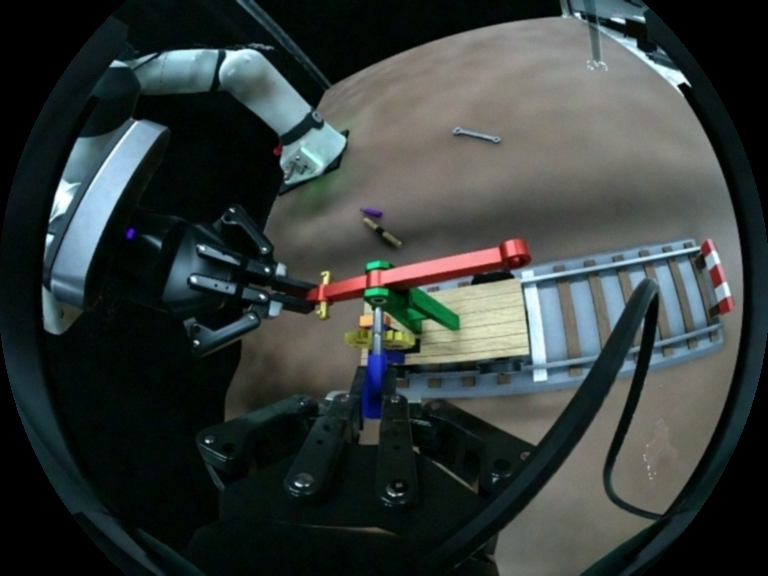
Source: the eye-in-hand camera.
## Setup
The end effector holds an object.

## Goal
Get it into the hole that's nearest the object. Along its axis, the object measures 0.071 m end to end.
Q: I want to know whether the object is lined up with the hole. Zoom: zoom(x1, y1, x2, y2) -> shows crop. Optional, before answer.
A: zoom(320, 270, 420, 370)
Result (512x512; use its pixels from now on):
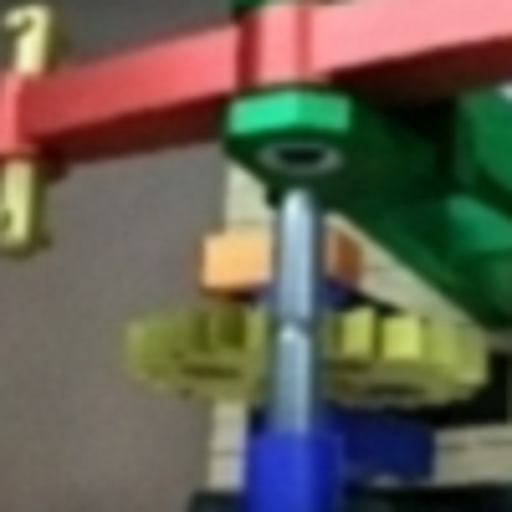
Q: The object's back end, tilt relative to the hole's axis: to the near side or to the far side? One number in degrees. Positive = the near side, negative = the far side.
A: -2
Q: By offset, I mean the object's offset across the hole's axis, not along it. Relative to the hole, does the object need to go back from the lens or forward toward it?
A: Back from the lens, 8.5 mm.
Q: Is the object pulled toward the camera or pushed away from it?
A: pulled
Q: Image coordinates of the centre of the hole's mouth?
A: (300, 157)
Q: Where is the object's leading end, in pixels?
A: (300, 195)
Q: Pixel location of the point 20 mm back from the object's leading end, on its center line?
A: (296, 348)
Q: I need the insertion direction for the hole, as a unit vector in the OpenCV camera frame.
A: [0.03, -0.92, 0.38]
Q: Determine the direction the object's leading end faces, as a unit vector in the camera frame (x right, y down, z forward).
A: [0.02, -0.94, 0.35]
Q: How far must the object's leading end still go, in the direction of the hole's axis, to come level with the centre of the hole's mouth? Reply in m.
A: 0.0083 m
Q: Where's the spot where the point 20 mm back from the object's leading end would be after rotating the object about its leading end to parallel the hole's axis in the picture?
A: (294, 347)
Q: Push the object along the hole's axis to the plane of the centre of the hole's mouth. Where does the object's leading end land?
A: (303, 135)
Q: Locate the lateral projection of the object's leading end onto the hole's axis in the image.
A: (298, 215)
